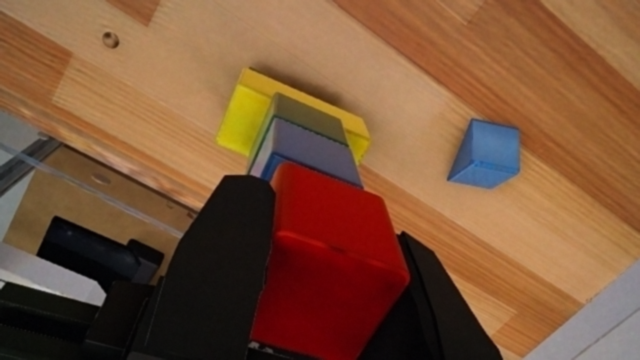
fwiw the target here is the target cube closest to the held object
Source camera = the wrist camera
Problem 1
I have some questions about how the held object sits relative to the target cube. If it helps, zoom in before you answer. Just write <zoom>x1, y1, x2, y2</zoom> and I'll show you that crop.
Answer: <zoom>120, 50, 430, 360</zoom>
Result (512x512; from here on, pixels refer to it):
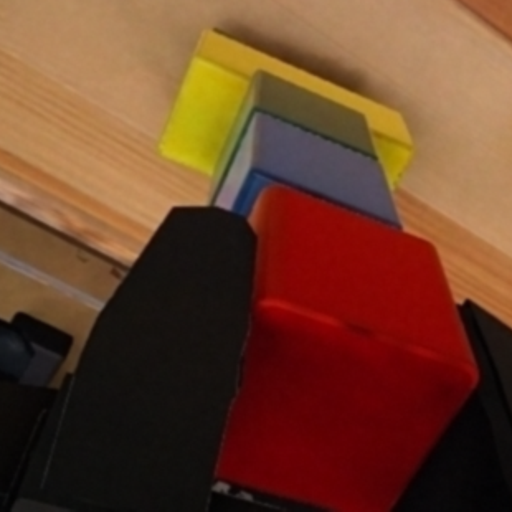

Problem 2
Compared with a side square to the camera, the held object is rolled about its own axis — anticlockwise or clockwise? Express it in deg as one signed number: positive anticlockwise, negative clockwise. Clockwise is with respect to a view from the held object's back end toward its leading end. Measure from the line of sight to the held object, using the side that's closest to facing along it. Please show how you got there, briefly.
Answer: Across its leading end, its midline runs from (230, 255) to (401, 315)
Square to the camera, that would run from (225, 292) to (411, 280)
So it's rolled about 27° clockwise
Final answer: -27

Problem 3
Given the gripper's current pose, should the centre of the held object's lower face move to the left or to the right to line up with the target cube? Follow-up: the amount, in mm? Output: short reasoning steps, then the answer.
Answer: Leading end at (318, 286), target cube at (296, 266)
Gap along the axis ≈ 12.7 mm
Pushed straight on, it lands at (315, 247)
Its miss has a component of 20.3 px to the right
Scale that way ≈ 5.73 px/mm
Offset = 20.3 / 5.73 = 3.5 mm
Final answer: 3.5 mm left

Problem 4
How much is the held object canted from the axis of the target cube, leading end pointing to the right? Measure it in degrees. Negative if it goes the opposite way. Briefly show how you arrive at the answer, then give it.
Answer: Leading end at (318, 286)
20 mm back along its center line: (323, 369)
If it were straight, that would be at (325, 366)
The difference has a component of 1.2 px to the left
At about 7.48 px/mm, that's 1.2 / 7.48 = 0.2 mm
Its back end leans asin(0.2 / 20) = 1° that way, so its leading end points to the right
Final answer: 1

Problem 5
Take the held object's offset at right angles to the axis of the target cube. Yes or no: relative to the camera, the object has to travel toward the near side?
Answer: No
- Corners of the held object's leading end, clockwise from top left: (266, 176), (443, 244), (363, 379), (198, 326)
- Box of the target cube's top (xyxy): [188, 166, 407, 353]
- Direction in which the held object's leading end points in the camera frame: [-0.05, -0.47, 0.88]
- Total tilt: 1°
